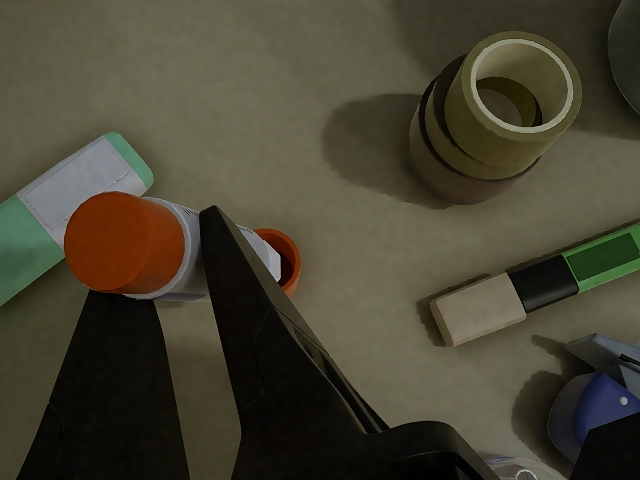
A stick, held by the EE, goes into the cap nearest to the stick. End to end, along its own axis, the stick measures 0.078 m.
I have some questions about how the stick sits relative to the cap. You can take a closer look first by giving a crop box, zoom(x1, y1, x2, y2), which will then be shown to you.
zoom(140, 170, 370, 400)
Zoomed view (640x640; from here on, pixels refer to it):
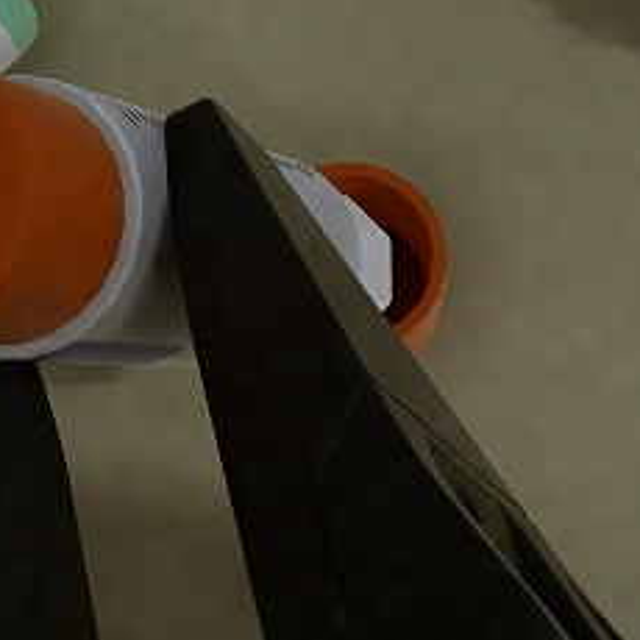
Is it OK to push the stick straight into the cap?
Not yet. Swing the stick's top 18° right and 10° up in the image, pivoting on its lower end. Move the stick 2.9 mm right and 3.2 mm up in the image. Then guide it straight in.
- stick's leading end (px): (318, 272)
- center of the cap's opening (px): (348, 256)
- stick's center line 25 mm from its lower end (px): (225, 255)
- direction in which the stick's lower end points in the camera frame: [0.25, 0.10, 0.96]
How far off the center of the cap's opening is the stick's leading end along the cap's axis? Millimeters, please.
Can't tell exactly when looking along the axis: roughly 0 to 18 mm. A side view would settle it.
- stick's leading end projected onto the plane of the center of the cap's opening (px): (320, 285)
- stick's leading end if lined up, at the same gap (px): (347, 242)
